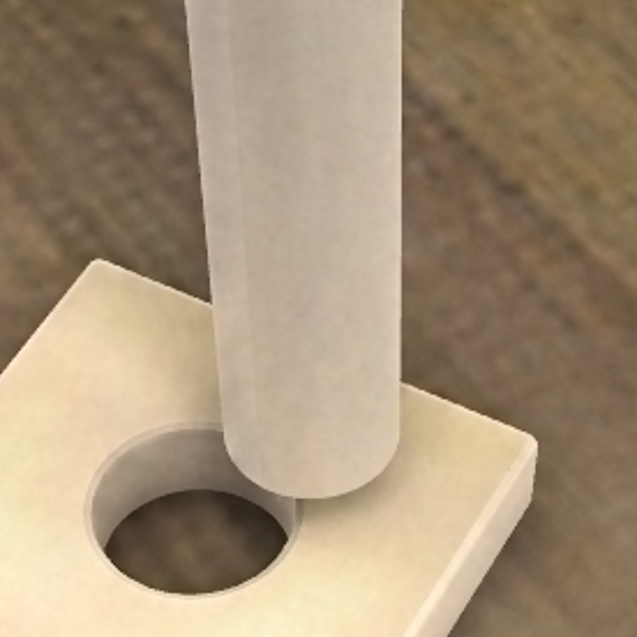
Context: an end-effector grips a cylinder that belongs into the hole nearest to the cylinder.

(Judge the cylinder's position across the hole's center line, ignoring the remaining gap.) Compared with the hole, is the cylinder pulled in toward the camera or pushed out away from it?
Pushed out
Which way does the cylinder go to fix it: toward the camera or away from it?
Toward the camera, 4.3 mm.
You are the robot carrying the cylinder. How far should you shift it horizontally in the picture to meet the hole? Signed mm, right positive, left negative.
-10.2 mm
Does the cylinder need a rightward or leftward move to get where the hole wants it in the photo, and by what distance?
Leftward, 10.2 mm
